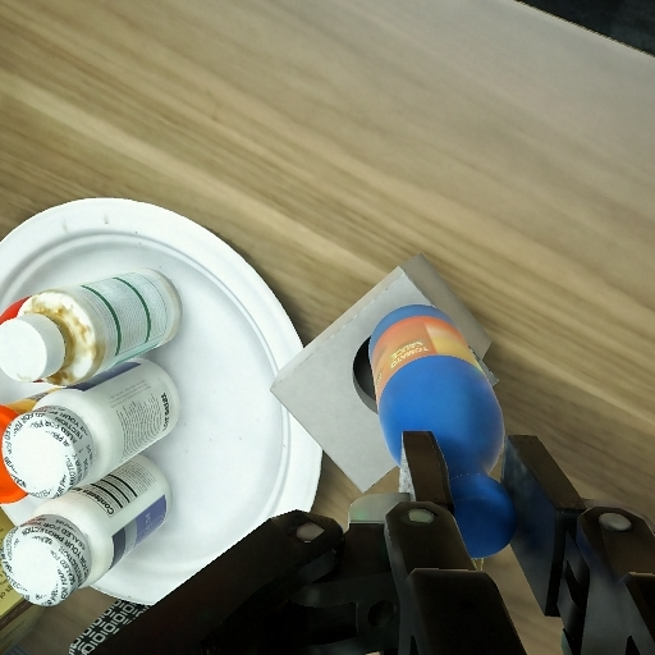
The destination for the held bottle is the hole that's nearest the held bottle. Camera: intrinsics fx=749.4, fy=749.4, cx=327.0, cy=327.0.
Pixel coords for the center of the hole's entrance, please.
[400, 373]
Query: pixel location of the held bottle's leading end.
[415, 349]
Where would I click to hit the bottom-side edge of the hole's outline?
[399, 420]
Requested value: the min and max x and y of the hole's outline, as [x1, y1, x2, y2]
[352, 325, 448, 420]
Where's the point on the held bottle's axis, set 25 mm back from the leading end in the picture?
[425, 375]
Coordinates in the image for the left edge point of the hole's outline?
[351, 372]
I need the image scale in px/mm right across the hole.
2.9
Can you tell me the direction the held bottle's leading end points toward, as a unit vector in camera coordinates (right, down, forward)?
[-0.01, -0.31, 0.95]
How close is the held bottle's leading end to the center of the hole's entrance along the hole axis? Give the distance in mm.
Unclear when looking along the axis: about 0 to 19 mm. A side view would help.
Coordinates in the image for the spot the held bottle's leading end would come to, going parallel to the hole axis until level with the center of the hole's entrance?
[414, 346]
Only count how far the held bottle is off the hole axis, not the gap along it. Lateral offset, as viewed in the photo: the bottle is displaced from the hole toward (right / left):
Right
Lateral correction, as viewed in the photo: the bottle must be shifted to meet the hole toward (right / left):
Left
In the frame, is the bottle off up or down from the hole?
up
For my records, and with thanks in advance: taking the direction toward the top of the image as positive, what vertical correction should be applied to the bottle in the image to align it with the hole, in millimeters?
-9.5 mm
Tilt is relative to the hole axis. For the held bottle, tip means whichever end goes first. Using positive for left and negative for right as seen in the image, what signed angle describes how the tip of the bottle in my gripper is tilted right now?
2°
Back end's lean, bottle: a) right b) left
a
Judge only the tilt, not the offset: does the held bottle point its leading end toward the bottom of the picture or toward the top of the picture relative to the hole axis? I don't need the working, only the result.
up
